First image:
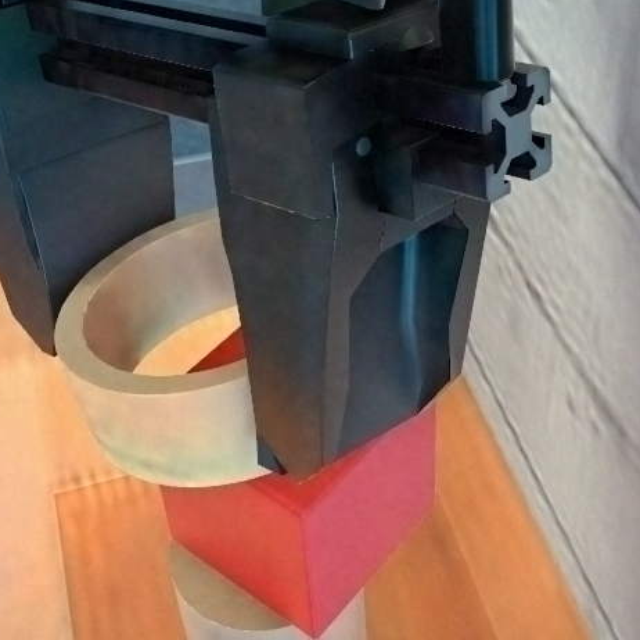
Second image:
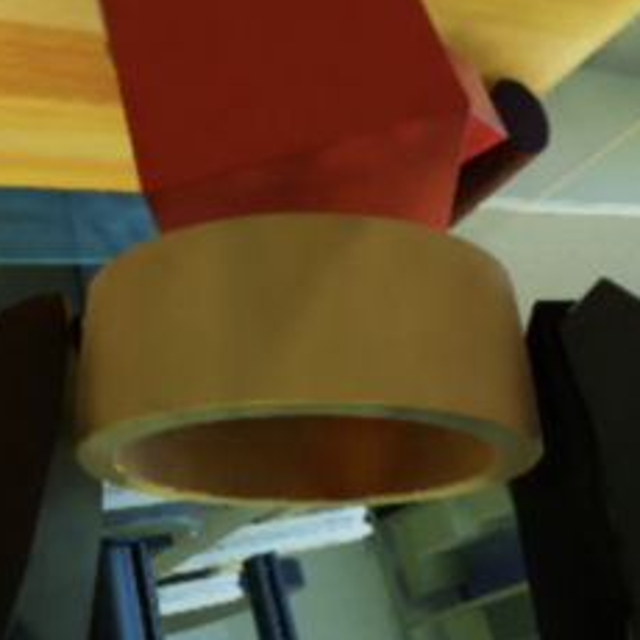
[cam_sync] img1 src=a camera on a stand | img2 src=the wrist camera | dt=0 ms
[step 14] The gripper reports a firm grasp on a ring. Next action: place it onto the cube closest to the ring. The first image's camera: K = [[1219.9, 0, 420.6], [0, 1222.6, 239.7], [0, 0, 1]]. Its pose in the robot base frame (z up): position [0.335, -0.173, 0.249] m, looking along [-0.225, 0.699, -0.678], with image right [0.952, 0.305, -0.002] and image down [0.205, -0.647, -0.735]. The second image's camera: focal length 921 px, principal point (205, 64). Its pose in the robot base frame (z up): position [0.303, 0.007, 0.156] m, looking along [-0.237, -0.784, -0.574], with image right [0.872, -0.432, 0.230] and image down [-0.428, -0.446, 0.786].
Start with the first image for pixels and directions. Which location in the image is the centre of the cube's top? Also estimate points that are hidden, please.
(291, 392)

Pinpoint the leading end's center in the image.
(241, 376)

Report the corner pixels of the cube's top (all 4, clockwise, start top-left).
(138, 409), (281, 286), (440, 375), (303, 518)

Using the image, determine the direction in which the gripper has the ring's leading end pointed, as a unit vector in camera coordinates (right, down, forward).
[0.19, 0.82, 0.54]

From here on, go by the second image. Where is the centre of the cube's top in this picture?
(315, 222)

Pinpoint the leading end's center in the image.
(296, 304)

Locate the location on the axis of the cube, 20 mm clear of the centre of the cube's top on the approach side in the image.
(385, 432)

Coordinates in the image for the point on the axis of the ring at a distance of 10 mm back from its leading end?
(301, 409)

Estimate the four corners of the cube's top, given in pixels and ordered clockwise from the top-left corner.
(139, 195), (477, 102), (447, 243), (190, 314)

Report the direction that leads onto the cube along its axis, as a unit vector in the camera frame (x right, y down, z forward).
[-0.23, -0.79, 0.57]

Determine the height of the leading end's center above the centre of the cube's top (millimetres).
5.5

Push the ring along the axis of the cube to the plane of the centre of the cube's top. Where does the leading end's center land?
(281, 253)

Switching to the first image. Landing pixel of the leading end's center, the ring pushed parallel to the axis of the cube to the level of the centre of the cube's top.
(246, 402)

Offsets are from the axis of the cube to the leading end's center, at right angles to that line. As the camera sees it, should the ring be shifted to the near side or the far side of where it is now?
the far side

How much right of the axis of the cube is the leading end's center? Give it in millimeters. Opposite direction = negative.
-6.3

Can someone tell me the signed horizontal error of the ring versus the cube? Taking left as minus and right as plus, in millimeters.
-6.3 mm

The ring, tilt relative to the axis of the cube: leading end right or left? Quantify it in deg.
9 deg right

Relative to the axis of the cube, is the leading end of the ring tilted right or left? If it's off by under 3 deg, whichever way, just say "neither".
right

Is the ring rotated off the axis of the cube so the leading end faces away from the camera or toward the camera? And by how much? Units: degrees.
11 deg toward

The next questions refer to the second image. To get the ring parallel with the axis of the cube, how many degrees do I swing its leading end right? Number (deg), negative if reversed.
-14

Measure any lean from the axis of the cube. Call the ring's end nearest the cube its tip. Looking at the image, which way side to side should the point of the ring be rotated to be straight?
Left
